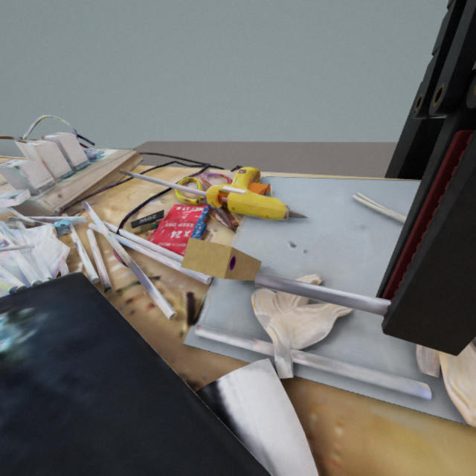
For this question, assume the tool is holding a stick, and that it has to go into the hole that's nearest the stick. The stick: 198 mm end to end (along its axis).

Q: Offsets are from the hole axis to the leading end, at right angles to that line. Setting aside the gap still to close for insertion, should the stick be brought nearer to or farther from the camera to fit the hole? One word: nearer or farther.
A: farther
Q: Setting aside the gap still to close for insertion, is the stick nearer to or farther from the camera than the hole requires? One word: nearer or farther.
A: nearer
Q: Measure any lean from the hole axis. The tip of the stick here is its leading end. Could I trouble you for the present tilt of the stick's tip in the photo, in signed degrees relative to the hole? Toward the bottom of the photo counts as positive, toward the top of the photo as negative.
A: +2°
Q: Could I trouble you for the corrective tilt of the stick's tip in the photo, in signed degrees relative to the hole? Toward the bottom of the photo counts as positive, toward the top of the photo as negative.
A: -2°
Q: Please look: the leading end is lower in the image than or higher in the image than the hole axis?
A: Lower
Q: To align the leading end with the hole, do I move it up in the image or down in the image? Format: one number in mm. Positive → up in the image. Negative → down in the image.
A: 5.3
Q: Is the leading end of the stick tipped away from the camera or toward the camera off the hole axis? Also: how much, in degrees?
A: Away, 3 degrees
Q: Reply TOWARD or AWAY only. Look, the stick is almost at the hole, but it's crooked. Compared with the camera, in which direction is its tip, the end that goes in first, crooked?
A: AWAY
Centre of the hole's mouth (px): [232, 263]
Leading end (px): [256, 279]
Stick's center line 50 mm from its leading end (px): [365, 303]
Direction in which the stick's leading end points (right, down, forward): [-0.91, -0.14, 0.38]
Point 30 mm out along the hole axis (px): [283, 275]
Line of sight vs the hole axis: 70 degrees
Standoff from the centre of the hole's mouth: 17.6 mm
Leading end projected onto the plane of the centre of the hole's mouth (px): [226, 271]
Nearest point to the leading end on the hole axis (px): [261, 270]
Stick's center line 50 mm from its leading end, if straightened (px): [363, 307]
